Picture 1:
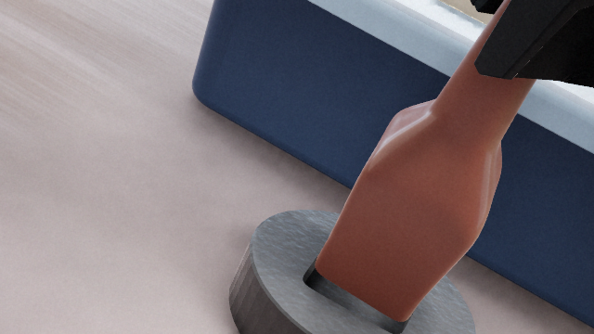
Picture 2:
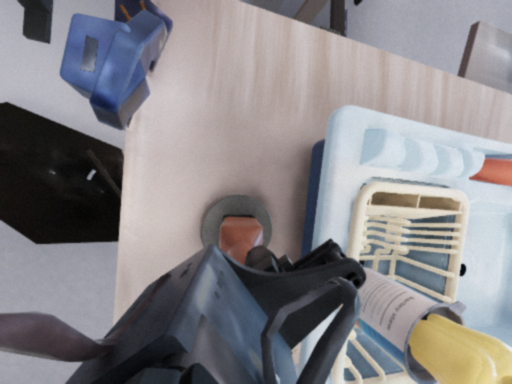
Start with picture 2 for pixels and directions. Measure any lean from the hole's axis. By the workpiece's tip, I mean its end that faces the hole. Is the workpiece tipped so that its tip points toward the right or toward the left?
Its tip points toward the right.

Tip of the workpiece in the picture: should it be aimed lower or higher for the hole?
lower

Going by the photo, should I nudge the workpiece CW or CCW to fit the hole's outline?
Nudge it 2° CW.

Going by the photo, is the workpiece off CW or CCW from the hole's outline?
It's off 2° CCW.

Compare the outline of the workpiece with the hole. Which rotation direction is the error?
Counterclockwise
